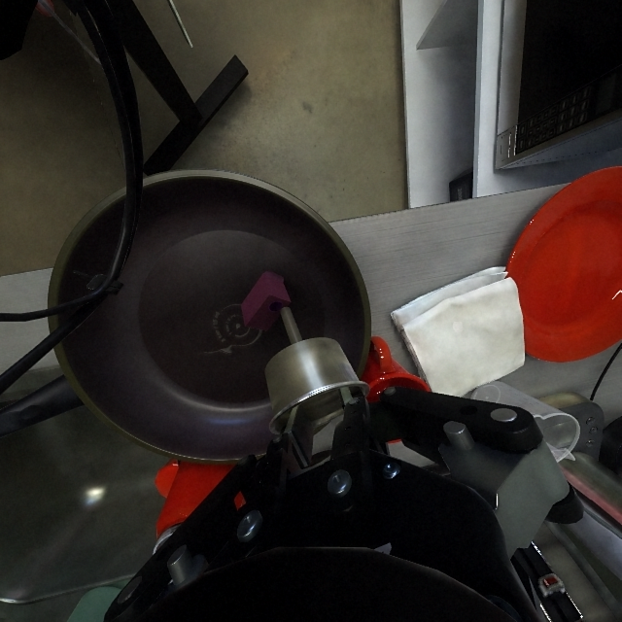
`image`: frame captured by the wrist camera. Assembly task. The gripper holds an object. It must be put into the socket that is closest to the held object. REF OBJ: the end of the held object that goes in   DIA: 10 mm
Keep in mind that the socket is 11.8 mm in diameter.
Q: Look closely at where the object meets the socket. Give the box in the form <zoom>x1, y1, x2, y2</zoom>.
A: <zoom>230, 280, 330, 380</zoom>
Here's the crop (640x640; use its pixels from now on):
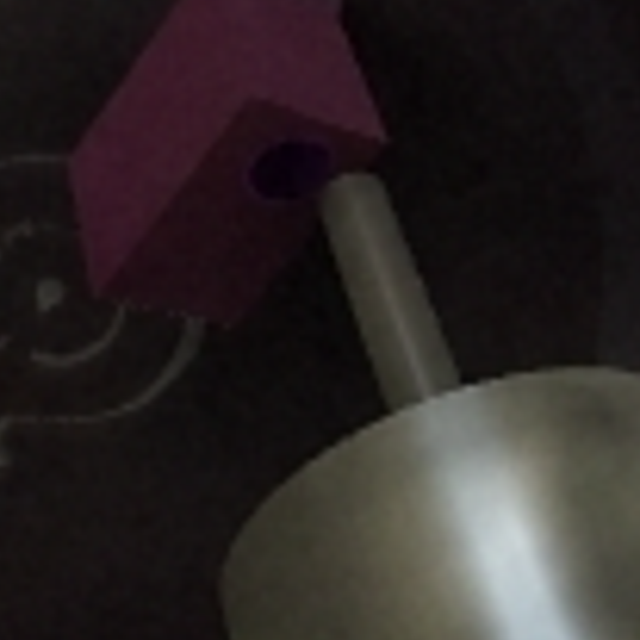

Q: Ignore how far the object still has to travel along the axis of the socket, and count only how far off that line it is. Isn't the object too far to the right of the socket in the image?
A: Yes

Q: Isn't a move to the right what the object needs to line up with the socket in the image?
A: No

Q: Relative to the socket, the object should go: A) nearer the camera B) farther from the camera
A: A

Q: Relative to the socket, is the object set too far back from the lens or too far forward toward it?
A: Too far back from the lens, 8.6 mm.

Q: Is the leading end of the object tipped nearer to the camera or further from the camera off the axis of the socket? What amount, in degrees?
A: 1° nearer
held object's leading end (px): [351, 197]
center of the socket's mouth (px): [291, 170]
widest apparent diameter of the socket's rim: 85 px
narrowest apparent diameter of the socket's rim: 58 px
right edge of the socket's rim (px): [331, 157]
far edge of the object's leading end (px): [358, 218]
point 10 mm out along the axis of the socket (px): [308, 221]
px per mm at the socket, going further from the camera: 4.9
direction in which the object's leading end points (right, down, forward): [-0.34, -0.70, 0.63]
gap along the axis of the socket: 0.06 cm
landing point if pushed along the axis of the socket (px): [349, 194]
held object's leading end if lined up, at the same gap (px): [292, 173]
